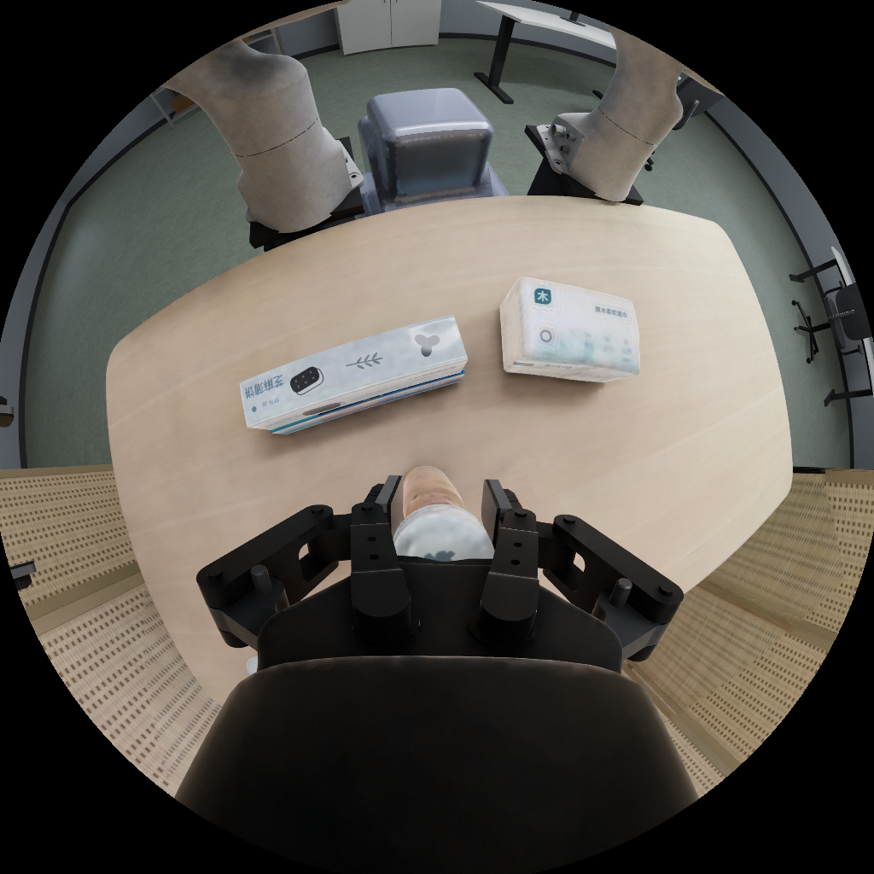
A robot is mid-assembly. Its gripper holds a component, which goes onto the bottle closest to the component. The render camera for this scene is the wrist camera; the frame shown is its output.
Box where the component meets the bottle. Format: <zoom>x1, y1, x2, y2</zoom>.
<zoom>360, 430, 540, 610</zoom>
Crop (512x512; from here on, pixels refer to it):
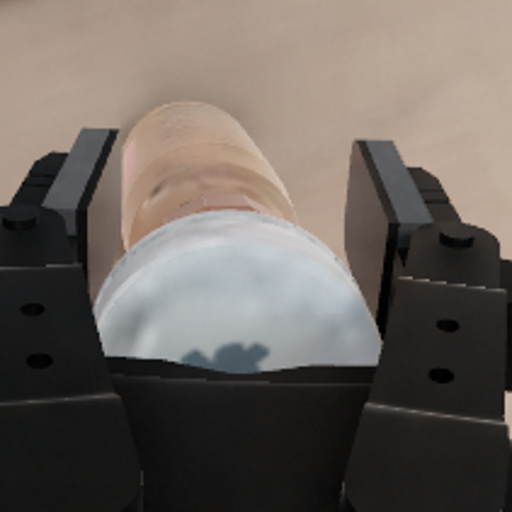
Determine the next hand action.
Swing the component's back end 2.5° to the right, pivoting on its leading end. Move the component 3.8 mm to the right and 8.3 mm toward the bottom of the picture. Then slide it straight on.
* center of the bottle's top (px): (226, 281)
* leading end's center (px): (229, 345)
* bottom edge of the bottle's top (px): (226, 355)
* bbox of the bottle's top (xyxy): [147, 205, 304, 354]
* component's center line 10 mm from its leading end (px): (231, 367)
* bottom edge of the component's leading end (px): (229, 468)
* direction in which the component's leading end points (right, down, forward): [-0.01, 0.05, 1.00]
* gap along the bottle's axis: 64.3 mm
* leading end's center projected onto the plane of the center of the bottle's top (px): (209, 245)
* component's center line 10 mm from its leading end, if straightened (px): (234, 369)
